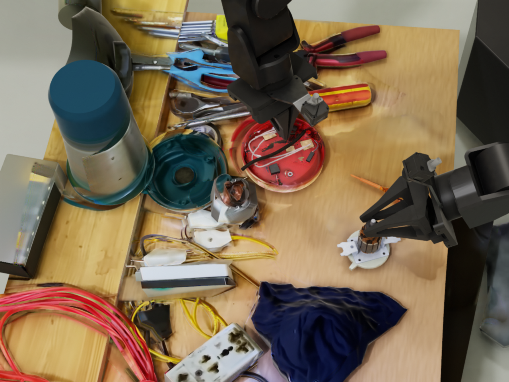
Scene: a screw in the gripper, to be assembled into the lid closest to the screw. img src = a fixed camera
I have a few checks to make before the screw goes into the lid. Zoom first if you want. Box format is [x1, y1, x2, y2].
[190, 60, 360, 230]
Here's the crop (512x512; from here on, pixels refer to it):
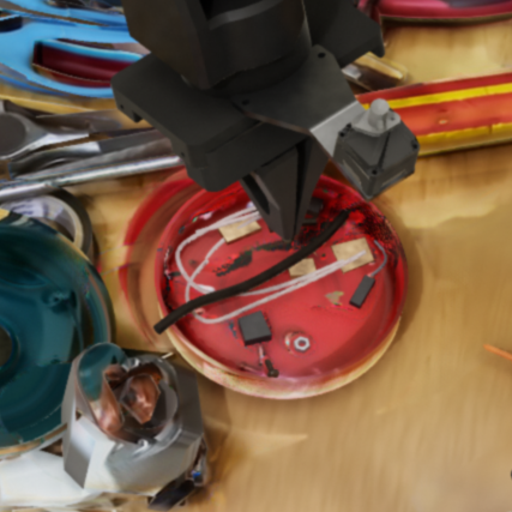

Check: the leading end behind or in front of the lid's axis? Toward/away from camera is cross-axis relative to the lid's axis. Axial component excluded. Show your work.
Leading end at (288, 240), lid at (281, 274)
Gap along the axis ≈ 3.0 mm
Pushed straight in, it lands at (287, 243)
Its miss has a component of 30.5 px away from the viewer
Scale that way ≈ 1.9 px/mm
Offset = 30.5 / 1.9 = 16.1 mm
Answer: Behind
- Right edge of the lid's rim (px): (404, 281)
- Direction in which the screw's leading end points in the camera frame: [0.03, 0.55, 0.83]
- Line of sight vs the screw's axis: 36 deg
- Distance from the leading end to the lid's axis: 16.2 mm
